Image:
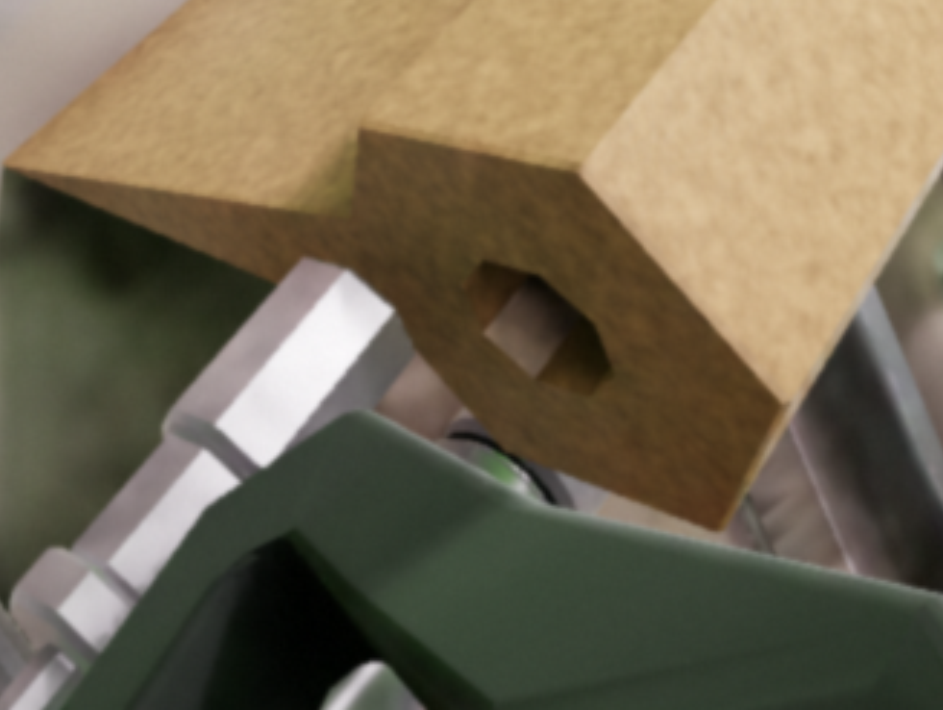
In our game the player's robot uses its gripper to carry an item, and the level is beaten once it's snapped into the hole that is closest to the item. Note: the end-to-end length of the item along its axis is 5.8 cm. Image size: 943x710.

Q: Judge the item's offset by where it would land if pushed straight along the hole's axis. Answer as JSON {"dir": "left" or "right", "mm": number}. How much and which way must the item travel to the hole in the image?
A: {"dir": "right", "mm": 11.5}

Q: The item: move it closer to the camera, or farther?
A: Closer
